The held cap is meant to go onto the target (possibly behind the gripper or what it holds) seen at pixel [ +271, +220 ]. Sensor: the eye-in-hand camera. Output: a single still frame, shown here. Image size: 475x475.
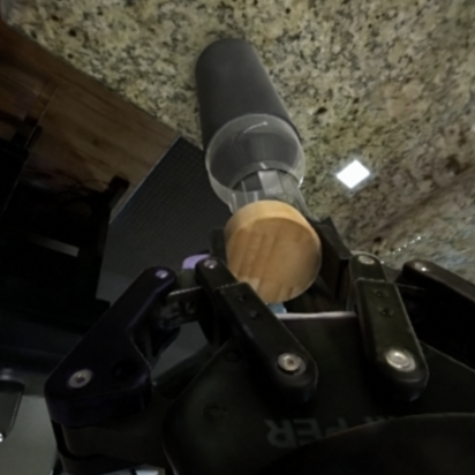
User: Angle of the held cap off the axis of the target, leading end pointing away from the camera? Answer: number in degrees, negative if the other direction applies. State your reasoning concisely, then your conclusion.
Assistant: If it were straight, the held cap would be seen about 51° from end-on
It's seen about 26° from end-on
Its tail end leans 51 - 26 = 25° closer to the camera, so its leading end points farther from the camera
=> 25
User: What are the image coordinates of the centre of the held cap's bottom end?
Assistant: [265, 242]
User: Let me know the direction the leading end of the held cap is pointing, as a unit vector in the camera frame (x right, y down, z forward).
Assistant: [-0.04, -0.33, 0.94]
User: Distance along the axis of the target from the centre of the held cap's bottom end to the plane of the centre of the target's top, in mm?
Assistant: 15.3 mm
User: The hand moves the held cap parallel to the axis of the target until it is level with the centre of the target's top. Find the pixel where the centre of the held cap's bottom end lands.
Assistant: [260, 222]
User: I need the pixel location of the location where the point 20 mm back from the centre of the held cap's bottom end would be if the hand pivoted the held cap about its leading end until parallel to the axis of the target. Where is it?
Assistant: [273, 272]
